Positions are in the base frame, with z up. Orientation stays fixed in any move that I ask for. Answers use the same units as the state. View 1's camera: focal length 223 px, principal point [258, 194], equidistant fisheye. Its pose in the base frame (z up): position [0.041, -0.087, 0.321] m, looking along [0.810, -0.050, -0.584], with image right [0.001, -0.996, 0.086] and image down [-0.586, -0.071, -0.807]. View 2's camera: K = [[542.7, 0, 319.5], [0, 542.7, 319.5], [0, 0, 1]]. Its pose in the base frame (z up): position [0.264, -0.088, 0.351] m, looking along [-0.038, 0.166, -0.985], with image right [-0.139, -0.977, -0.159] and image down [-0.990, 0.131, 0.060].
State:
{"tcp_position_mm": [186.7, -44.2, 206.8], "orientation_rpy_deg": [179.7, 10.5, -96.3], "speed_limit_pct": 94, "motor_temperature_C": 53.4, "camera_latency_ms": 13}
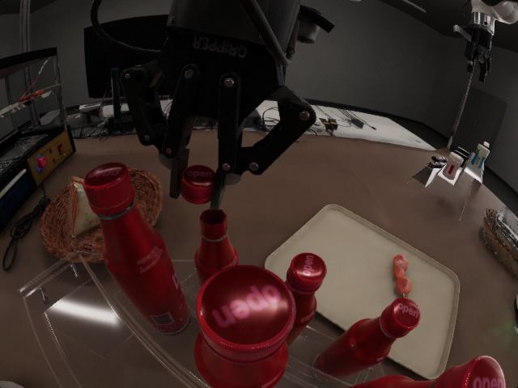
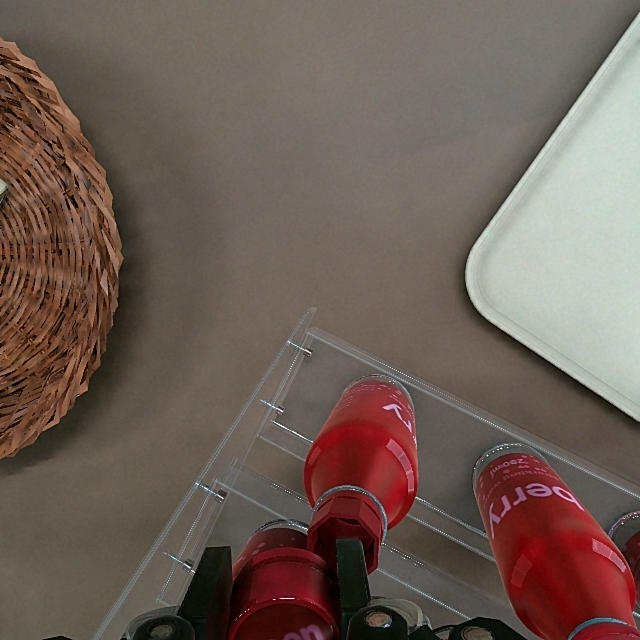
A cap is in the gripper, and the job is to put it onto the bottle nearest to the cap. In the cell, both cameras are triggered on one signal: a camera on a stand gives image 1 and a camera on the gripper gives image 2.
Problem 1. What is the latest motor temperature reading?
53.4 C
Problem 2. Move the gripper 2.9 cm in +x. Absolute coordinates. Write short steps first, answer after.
Now at [186.7, -44.2, 206.8]
Move by [29.0, 0.0, 0.0]
x: 186.7 + 29.0 = 215.7
y: -44.2 + 0.0 = -44.2
z: 206.8 + 0.0 = 206.8
Answer: [215.7, -44.2, 206.8]
